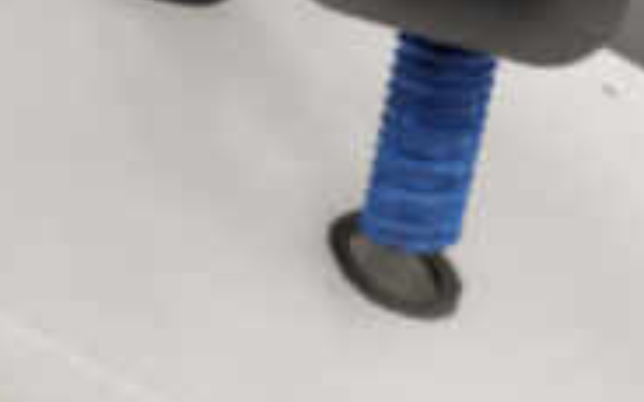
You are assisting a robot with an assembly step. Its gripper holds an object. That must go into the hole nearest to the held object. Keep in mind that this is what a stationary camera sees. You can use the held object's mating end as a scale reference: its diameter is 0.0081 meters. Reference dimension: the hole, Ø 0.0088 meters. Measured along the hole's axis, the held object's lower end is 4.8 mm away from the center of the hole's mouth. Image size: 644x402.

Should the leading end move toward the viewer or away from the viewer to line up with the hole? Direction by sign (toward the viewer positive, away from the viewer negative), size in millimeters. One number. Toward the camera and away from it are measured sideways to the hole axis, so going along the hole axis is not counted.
-3.0
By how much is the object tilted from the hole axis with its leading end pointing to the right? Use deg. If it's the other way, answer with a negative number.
19
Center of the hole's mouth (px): [396, 262]
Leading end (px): [409, 231]
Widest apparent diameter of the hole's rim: 105 px
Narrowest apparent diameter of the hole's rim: 56 px
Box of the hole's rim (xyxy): [349, 225, 441, 301]
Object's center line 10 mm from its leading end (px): [433, 115]
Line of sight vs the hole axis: 59°
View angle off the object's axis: 63°
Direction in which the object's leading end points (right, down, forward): [-0.20, 0.96, 0.21]
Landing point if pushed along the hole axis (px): [380, 275]
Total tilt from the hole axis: 19°
